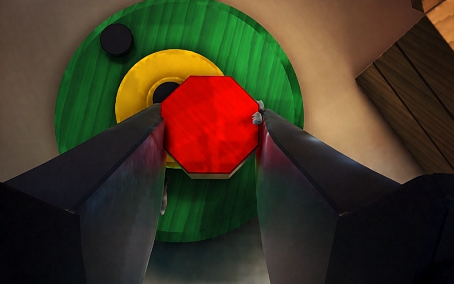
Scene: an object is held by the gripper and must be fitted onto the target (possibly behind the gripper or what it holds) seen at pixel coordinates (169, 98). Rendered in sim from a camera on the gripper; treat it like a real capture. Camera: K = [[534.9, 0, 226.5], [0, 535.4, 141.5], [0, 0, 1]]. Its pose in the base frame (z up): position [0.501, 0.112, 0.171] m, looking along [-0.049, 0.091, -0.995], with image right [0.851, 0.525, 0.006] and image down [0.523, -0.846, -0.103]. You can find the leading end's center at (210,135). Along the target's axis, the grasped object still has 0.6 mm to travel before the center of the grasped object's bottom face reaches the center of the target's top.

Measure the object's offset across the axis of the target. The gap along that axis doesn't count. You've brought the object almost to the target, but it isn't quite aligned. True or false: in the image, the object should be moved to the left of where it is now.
True
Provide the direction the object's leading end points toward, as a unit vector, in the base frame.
[0.01, -0.04, -1.00]
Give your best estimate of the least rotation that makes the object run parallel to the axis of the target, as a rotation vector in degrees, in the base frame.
[2, 0, 0]
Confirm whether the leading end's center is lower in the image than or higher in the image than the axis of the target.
Lower
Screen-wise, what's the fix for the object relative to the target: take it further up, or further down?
Take it further up on the screen.
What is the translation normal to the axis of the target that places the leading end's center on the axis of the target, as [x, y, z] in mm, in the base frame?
[-12.6, 2.4, 0.0]
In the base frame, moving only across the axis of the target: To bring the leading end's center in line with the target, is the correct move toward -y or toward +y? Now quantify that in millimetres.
2.4 mm +y
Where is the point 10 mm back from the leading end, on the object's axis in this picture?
(210,127)
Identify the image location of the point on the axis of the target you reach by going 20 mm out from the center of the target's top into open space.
(159,79)
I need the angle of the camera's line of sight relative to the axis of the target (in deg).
12.0
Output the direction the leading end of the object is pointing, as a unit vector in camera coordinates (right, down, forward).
[-0.02, 0.14, 0.99]
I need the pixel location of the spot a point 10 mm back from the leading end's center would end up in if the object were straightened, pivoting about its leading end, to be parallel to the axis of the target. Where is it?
(209,129)
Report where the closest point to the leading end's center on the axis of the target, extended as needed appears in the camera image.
(169,97)
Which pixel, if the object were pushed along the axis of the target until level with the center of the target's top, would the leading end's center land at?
(210,135)
